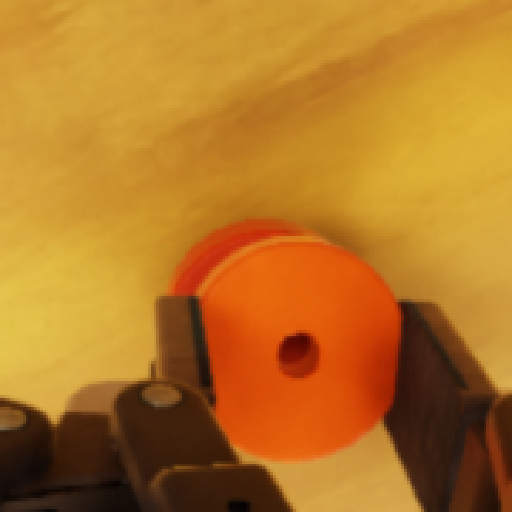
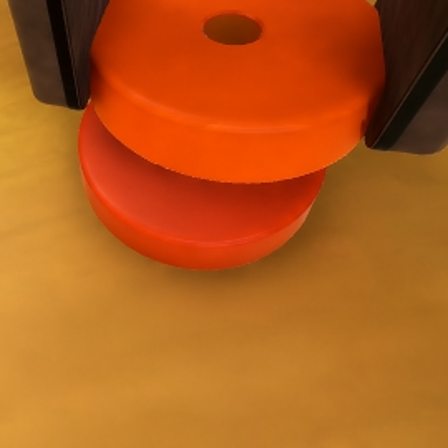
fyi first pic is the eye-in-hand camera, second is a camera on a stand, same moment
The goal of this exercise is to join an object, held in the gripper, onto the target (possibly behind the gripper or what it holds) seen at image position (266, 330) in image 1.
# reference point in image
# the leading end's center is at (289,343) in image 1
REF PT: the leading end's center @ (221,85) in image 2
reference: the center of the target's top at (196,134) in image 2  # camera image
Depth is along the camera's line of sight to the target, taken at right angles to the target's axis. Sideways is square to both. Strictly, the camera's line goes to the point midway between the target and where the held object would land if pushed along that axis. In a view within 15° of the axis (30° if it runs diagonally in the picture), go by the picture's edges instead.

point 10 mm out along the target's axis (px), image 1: (273,351)
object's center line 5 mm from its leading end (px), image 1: (294,349)
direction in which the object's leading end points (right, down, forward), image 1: [0.03, -0.09, 1.00]
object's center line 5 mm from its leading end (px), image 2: (227,56)
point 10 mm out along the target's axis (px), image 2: (201,94)
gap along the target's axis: 0.0104 m
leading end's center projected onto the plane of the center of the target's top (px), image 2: (214,127)
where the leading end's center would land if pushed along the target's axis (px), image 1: (280,321)

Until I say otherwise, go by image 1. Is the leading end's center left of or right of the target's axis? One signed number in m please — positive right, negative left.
0.0029

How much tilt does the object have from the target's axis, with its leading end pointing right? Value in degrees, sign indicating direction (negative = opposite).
-5

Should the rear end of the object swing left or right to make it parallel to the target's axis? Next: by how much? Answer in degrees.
left, 5°

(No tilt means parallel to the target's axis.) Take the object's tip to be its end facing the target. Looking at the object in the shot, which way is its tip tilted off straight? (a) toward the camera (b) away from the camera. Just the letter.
b

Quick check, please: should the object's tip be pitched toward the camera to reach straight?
Yes

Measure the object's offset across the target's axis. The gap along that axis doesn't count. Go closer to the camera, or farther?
Farther.

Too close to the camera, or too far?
Too close.
